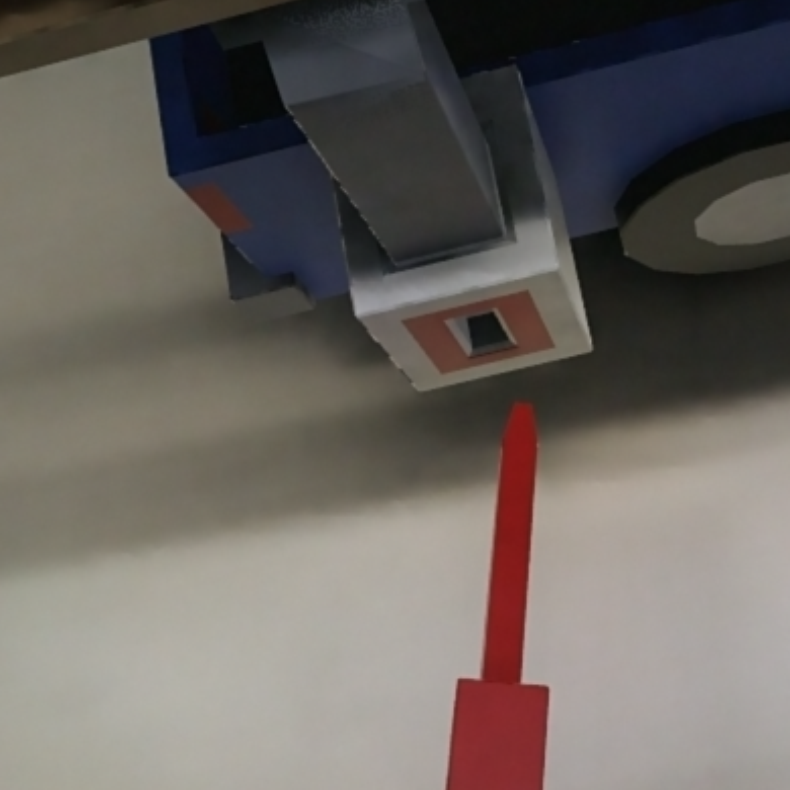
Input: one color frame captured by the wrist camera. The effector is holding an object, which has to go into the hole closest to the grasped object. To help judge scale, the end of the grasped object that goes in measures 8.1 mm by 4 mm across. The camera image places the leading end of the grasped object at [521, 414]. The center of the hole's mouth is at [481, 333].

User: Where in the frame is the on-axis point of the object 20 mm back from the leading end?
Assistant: [507, 574]

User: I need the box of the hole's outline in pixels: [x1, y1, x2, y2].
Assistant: [448, 310, 512, 354]

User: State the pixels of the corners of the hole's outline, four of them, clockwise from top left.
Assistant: [448, 320], [493, 310], [512, 345], [470, 354]

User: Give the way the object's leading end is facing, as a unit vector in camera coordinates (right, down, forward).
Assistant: [0.07, -0.88, 0.48]

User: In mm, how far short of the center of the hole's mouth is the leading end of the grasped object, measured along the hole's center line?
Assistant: 8.1 mm

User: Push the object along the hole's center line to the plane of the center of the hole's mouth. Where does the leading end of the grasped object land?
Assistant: [508, 348]

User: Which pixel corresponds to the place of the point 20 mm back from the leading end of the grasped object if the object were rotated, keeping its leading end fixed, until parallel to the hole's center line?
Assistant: [554, 583]

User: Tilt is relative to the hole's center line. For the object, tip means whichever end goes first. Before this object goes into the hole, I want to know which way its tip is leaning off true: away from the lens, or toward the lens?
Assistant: Away from the lens

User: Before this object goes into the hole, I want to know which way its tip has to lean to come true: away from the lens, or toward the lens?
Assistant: Toward the lens

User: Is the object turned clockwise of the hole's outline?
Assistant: Yes.

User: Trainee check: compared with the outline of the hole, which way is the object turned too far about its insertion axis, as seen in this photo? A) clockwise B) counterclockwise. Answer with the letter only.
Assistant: A

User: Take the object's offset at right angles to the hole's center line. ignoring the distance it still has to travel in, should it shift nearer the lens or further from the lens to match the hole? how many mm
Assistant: nearer the lens, 7.4 mm

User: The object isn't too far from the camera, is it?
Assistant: Yes, it is.

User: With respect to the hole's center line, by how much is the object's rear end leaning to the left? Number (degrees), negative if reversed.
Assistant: 14
